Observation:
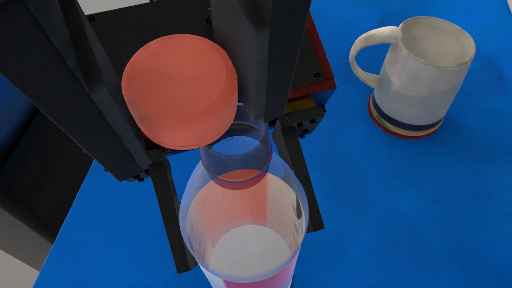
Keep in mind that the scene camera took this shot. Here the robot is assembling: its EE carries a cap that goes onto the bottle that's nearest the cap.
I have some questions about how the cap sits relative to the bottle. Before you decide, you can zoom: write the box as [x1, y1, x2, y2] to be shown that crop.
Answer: [60, 0, 320, 260]
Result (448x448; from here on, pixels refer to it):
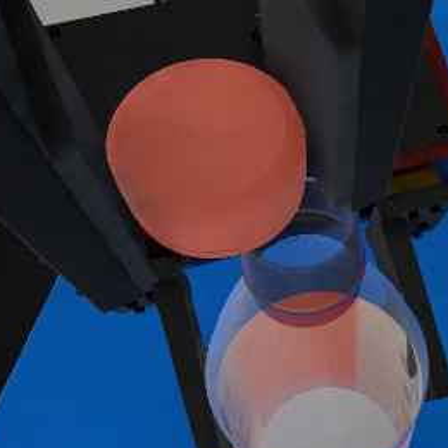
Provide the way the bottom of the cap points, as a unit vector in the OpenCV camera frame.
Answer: [-0.03, 0.43, 0.90]
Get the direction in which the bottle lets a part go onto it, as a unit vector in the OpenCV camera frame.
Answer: [0.04, 0.57, 0.82]
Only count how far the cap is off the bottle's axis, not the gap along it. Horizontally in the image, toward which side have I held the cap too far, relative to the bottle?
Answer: The left.
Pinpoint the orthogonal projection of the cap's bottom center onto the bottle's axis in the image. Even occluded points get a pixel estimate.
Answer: (287, 139)
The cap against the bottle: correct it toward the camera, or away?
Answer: away
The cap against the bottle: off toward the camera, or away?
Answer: toward the camera
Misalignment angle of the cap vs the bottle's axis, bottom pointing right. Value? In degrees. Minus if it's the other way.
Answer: -1
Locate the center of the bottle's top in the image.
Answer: (298, 222)
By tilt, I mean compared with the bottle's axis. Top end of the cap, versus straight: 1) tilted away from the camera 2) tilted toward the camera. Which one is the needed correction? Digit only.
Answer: 1
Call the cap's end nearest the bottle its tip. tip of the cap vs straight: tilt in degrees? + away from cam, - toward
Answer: +10°
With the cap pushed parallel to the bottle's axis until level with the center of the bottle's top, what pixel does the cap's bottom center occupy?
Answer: (241, 261)
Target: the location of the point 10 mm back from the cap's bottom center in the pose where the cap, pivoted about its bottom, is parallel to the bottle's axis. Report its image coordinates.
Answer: (206, 139)
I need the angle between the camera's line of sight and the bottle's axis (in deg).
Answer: 38 deg
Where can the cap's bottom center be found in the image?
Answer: (218, 181)
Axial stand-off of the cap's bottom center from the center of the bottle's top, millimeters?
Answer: 24.4 mm
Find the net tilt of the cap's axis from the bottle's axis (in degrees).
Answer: 10 deg
